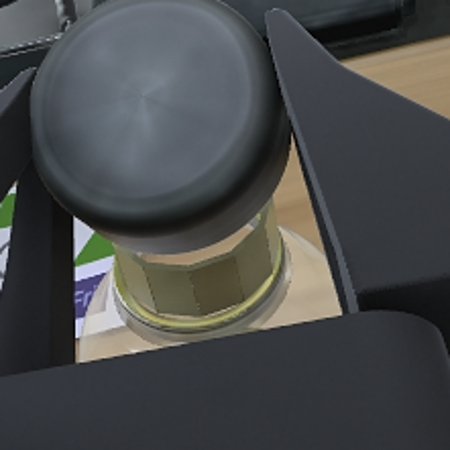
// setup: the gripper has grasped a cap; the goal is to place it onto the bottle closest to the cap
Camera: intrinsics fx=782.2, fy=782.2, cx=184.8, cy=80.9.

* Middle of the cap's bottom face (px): (172, 135)

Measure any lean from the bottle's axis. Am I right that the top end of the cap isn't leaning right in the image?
Yes
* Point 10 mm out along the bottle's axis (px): (178, 170)

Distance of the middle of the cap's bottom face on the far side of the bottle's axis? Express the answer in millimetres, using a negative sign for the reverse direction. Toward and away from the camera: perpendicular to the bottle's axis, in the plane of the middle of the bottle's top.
-15

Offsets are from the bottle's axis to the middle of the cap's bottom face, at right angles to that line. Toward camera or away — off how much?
15 mm toward the camera.

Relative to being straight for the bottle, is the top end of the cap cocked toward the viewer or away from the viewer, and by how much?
Toward the viewer, 29°

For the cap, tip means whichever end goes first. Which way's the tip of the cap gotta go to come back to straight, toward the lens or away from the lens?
Toward
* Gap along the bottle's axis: 31 mm
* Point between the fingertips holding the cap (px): (161, 67)
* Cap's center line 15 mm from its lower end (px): (148, 103)
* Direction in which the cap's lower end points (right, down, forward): [0.23, 0.39, 0.89]
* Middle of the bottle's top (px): (187, 204)
